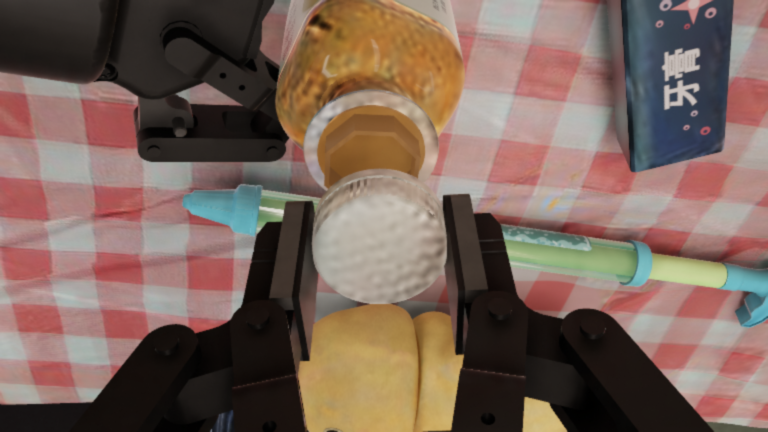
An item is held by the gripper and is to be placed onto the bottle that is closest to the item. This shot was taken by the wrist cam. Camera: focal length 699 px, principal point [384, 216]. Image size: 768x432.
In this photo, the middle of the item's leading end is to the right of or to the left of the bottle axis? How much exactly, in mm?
2 mm right

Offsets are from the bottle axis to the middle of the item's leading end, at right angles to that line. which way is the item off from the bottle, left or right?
right

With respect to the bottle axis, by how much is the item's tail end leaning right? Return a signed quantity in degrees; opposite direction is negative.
-1

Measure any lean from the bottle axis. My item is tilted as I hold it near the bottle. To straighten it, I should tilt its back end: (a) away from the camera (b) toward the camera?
a

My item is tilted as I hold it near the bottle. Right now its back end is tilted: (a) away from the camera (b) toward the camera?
b
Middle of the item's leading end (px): [379, 224]
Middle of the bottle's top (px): [371, 171]
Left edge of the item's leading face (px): [314, 226]
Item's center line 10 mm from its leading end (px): [379, 246]
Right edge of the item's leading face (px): [445, 223]
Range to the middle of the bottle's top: 20.9 cm
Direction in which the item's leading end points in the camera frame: [-0.01, -0.56, 0.83]

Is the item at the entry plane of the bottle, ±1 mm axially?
No
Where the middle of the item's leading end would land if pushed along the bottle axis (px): [377, 173]
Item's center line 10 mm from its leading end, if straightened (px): [380, 249]
